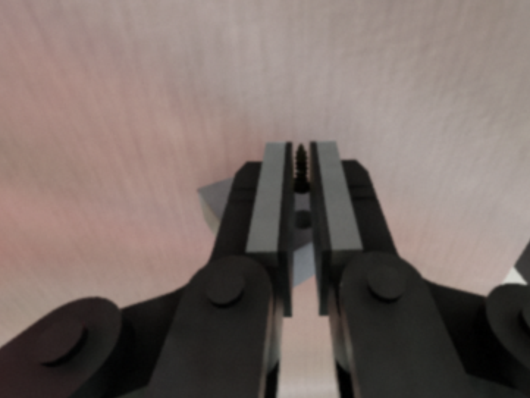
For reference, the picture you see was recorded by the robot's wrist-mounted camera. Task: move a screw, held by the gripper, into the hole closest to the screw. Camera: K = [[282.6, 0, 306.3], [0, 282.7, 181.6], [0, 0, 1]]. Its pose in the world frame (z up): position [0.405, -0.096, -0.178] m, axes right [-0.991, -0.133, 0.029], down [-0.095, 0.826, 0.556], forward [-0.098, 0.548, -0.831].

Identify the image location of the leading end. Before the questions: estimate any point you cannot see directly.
(301, 190)
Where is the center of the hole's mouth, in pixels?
(302, 219)
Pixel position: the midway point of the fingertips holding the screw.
(302, 185)
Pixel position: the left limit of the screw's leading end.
(291, 190)
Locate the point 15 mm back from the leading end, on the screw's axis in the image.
(301, 142)
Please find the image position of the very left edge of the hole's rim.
(288, 219)
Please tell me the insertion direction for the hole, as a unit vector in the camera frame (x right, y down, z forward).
[0.00, 0.83, 0.56]
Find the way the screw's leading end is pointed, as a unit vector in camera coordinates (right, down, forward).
[0.01, 0.86, 0.51]
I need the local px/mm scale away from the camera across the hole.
2.0
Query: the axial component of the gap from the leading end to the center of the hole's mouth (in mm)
16 mm
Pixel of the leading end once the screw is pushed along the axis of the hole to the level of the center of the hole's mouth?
(302, 230)
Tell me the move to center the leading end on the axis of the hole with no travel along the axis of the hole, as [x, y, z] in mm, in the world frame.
[-0.3, 0.0, -5.4]
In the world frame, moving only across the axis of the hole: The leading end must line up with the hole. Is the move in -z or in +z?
-z
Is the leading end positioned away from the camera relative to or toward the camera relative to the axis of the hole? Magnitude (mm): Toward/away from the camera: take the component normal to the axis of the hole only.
Toward, 5 mm
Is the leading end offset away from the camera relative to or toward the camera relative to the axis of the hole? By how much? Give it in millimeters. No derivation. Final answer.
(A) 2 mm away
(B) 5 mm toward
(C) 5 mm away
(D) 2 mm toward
B
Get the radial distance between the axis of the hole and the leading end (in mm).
5 mm
